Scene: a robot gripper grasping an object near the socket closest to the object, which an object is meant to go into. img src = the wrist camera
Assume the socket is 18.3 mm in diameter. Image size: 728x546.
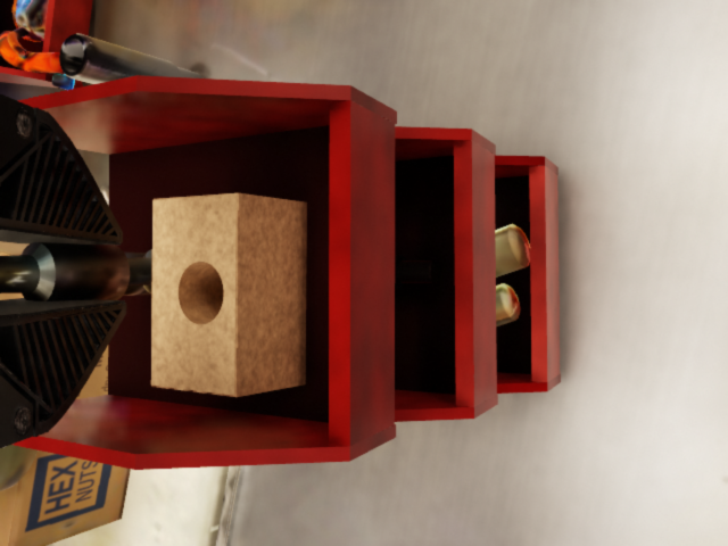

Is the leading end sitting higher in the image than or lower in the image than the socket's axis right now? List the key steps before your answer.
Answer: Leading end at (110, 272), socket at (200, 293)
Gap along the axis ≈ 29.7 mm
Pushed straight in, it lands at (193, 273)
Its miss has a component of 19.4 px toward the top of the picture
Scale that way ≈ 3.42 px/mm
Offset = 19.4 / 3.42 = 5.7 mm
Answer: higher
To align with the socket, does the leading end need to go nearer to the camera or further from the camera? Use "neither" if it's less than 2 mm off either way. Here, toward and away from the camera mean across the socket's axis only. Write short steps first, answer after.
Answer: Leading end at (110, 272), socket at (200, 293)
Gap along the axis ≈ 29.7 mm
Pushed straight in, it lands at (193, 273)
Its miss has a component of 6.5 px further from the camera
Scale that way ≈ 2.45 px/mm
Offset = 6.5 / 2.45 = 2.7 mm
Answer: nearer
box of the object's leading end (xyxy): [92, 244, 129, 301]
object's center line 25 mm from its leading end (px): (23, 274)
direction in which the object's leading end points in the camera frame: [0.54, -0.01, 0.84]
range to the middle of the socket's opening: 23.1 cm
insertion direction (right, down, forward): [0.55, 0.01, 0.84]
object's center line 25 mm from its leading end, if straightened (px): (22, 272)
